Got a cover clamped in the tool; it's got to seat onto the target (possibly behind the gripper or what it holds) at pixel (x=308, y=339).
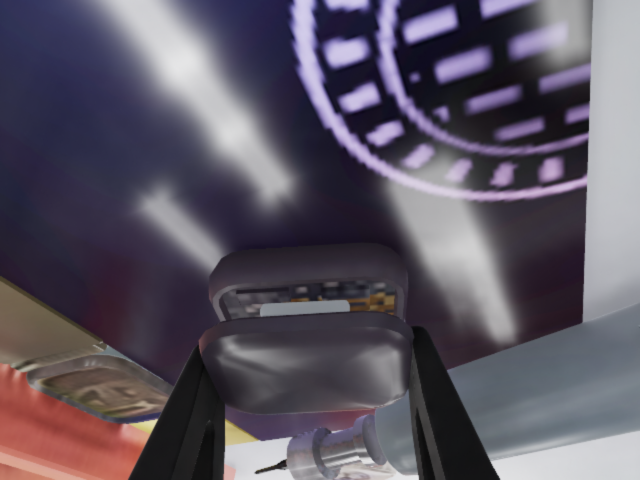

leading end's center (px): (310, 361)
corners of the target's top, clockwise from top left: (258, 315), (350, 311), (352, 359), (273, 362)
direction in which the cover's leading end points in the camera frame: [-0.02, -0.72, 0.69]
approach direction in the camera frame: [-0.01, -0.78, 0.62]
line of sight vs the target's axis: 63°
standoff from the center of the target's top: 9.8 mm
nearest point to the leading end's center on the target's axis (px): (308, 378)
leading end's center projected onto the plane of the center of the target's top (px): (310, 320)
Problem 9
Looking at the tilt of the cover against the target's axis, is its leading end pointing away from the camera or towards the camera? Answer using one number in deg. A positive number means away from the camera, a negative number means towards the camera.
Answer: +5
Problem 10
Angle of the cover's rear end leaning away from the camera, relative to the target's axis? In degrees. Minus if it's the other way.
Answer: -5
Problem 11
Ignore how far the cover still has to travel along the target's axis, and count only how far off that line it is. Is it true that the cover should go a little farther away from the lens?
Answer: Yes
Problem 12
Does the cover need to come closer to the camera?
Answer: No.
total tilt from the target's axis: 5°
